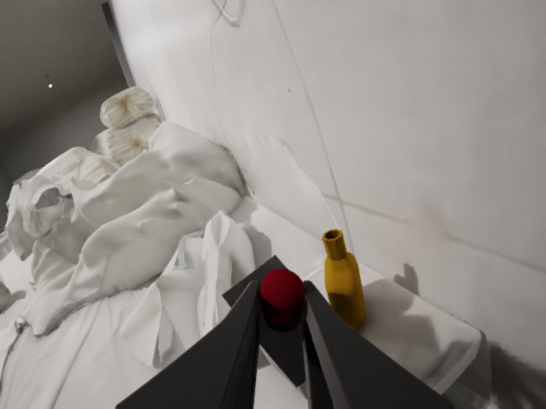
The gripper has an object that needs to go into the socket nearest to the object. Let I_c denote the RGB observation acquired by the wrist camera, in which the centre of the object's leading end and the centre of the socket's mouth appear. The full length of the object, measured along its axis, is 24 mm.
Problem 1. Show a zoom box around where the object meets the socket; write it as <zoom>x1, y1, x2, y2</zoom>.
<zoom>240, 260, 340, 360</zoom>
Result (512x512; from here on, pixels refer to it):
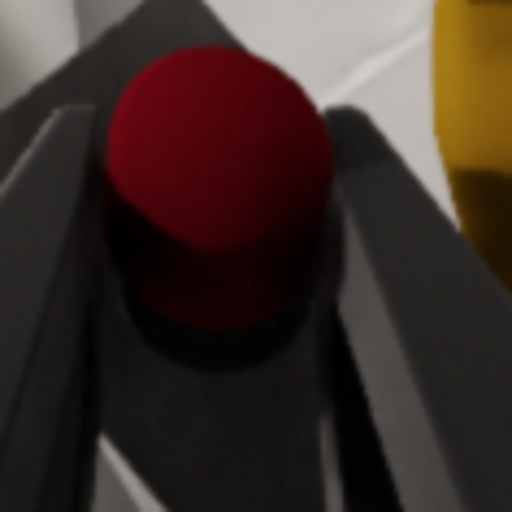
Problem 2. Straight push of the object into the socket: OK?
No. Tilt the object's tail end 8° to the left and 3° toward the bottom of the picture, pivoting on its leading end. Shift the object 1.3 mm toward the bottom of the picture. Then push it straight in.
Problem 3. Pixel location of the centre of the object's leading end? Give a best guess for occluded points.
(210, 225)
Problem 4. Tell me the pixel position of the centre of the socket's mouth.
(211, 271)
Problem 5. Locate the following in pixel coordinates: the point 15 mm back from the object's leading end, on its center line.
(231, 179)
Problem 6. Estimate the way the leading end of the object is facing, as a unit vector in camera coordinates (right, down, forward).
[-0.08, 0.55, 0.83]
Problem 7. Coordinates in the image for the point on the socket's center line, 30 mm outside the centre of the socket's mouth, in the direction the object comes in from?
(198, 215)
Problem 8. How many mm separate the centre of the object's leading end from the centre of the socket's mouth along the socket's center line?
Hard to tell from nearly end-on: probably 10 to 24 mm. A look from the side would settle it.
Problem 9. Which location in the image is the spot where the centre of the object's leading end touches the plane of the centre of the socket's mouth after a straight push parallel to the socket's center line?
(216, 258)
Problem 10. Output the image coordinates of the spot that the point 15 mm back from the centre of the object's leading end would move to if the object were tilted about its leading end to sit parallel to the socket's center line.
(203, 190)
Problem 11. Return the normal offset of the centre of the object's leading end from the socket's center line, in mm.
1.4
